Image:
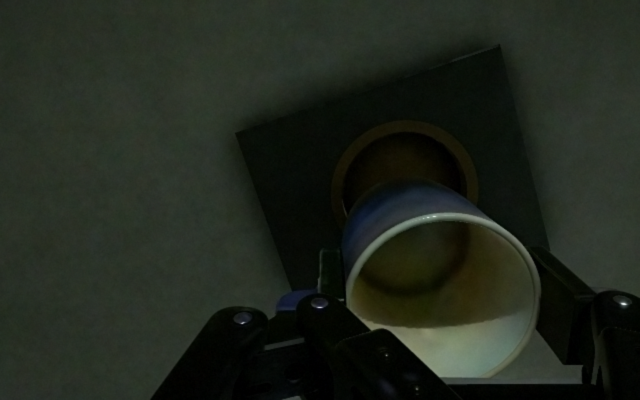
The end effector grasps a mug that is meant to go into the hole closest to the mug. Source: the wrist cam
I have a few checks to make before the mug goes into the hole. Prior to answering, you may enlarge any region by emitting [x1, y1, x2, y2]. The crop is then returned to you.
[300, 50, 630, 380]
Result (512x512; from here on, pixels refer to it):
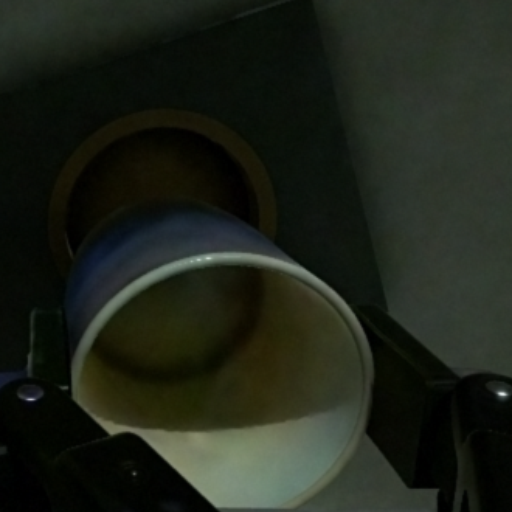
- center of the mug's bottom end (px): (162, 286)
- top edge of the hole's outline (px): (165, 126)
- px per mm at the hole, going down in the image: 3.1
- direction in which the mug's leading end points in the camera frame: [0.00, -0.28, 0.96]
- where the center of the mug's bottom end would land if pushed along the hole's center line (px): (150, 262)
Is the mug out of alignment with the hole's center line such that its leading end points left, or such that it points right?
left
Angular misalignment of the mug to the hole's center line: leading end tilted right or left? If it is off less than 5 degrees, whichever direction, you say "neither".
neither
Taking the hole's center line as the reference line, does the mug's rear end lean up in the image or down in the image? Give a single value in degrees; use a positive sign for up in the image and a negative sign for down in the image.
-4
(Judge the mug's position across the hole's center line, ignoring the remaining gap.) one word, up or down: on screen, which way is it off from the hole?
down
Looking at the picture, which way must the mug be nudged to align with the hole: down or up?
Up
